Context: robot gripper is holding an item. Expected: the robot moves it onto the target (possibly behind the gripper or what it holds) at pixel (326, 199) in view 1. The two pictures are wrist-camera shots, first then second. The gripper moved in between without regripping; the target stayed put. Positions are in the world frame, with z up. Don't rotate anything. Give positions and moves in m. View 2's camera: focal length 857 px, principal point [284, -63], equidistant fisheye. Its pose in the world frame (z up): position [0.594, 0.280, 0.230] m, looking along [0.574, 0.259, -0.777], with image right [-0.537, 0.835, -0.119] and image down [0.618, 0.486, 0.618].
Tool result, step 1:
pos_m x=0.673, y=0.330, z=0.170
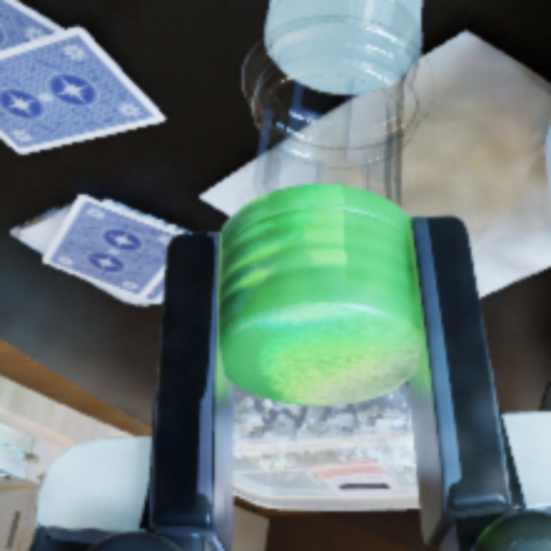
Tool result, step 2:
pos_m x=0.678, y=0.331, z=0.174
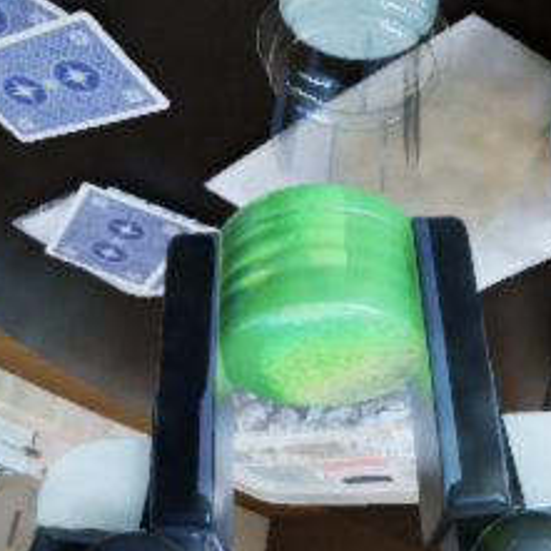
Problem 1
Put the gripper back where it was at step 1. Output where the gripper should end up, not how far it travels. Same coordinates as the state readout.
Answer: x=0.673, y=0.330, z=0.170
